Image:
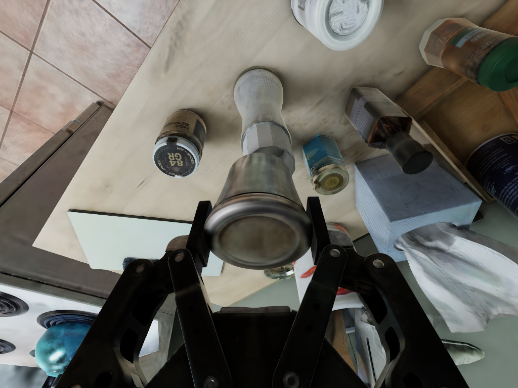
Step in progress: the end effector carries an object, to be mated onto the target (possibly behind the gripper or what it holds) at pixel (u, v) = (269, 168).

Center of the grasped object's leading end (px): (259, 179)
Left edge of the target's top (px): (243, 171)
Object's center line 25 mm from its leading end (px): (259, 201)
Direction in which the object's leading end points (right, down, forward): [0.02, -0.66, 0.75]
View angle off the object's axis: 38°
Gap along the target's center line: 14.1 mm
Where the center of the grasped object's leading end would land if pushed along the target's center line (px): (258, 168)
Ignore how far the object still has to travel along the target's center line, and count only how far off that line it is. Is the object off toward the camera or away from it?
toward
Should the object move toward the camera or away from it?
away
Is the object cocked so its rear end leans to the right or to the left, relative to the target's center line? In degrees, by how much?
4° left
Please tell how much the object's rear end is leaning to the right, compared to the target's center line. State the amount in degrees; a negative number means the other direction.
-4
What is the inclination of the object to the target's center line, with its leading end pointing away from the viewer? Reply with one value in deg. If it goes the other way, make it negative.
2
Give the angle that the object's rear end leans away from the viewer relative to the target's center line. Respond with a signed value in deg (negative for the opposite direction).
-2
